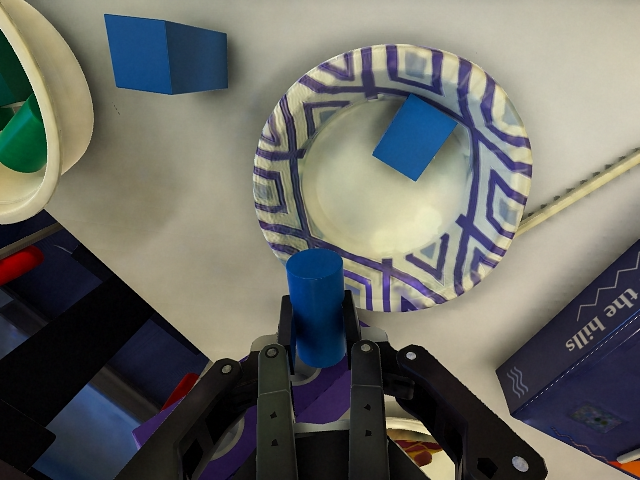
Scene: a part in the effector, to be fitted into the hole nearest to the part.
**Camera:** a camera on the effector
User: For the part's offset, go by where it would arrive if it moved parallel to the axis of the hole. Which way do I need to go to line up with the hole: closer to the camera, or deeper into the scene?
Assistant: Deeper into the scene.
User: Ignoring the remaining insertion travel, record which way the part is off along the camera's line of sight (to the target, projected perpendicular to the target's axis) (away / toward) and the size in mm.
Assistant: Toward, 6 mm
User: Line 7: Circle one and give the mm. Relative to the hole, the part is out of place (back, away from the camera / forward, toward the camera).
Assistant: Forward, toward the camera, 6 mm
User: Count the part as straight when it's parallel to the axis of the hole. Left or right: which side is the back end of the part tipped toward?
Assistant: Left
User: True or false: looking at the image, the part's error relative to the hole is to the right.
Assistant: True
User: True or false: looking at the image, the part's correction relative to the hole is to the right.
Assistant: False
